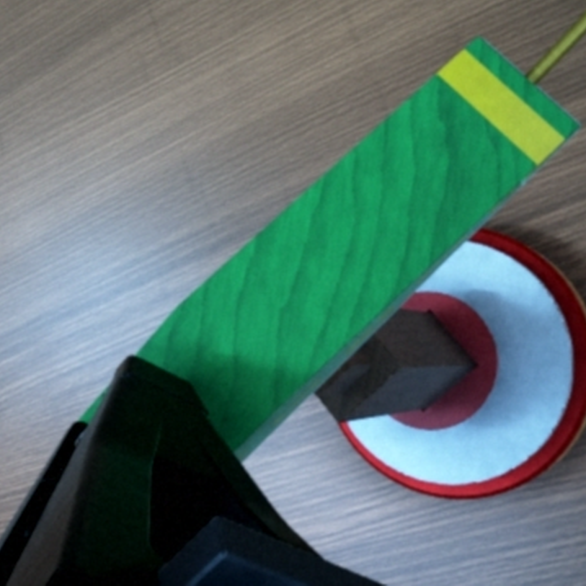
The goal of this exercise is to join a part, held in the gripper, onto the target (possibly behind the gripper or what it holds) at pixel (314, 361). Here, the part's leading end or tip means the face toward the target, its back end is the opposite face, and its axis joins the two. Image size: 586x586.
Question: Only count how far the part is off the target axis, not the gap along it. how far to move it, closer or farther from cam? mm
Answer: farther, 1.7 mm
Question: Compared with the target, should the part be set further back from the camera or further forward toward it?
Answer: Further back
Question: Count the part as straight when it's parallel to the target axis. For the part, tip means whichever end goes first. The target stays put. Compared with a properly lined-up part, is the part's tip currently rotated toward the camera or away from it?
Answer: The tip is rotated 3° away from the camera.
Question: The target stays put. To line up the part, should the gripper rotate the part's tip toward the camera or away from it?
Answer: Rotate the tip 3° toward the camera.
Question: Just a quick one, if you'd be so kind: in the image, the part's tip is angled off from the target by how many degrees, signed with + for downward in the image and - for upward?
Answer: -13°
